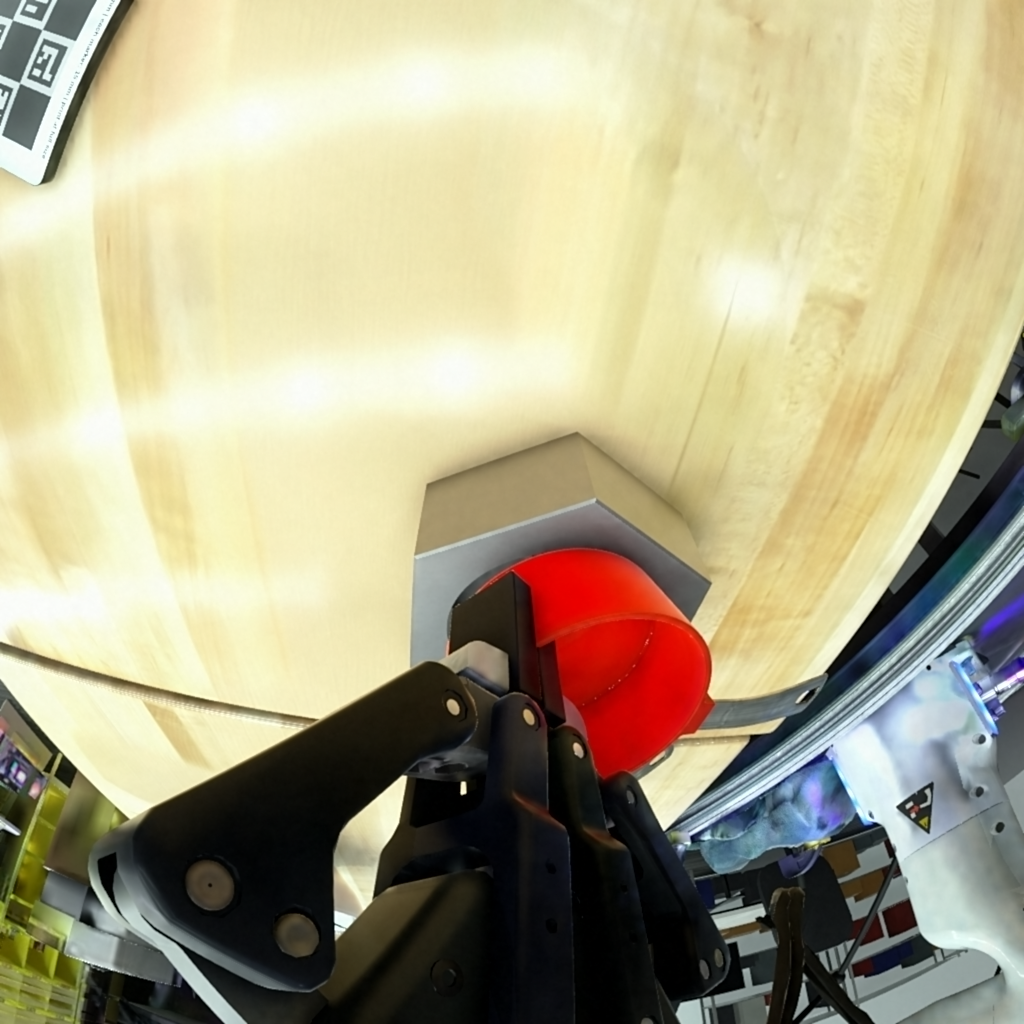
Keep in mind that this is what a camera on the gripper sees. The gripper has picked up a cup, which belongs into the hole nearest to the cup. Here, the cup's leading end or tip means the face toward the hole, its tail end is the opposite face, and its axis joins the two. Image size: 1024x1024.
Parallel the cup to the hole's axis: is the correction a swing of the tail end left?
yes
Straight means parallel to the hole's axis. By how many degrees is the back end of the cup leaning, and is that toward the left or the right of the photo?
13.2°, toward the right.
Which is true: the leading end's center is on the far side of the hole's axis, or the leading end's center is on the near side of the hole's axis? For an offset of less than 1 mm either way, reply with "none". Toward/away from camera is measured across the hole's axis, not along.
near side
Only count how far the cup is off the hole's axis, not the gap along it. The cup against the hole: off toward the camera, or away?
toward the camera
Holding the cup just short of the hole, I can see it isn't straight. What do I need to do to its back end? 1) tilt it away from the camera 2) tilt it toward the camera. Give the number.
1
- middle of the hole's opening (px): [554, 632]
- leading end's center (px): [555, 640]
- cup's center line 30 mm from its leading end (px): [588, 707]
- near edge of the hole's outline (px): [545, 552]
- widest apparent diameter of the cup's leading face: 217 px
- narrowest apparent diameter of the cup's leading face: 155 px
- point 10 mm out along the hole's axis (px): [556, 655]
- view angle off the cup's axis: 44.7°
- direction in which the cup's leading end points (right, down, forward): [-0.24, -0.44, 0.86]
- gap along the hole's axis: 9.1 mm
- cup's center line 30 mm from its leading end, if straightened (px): [564, 721]
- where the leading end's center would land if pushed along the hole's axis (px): [553, 619]
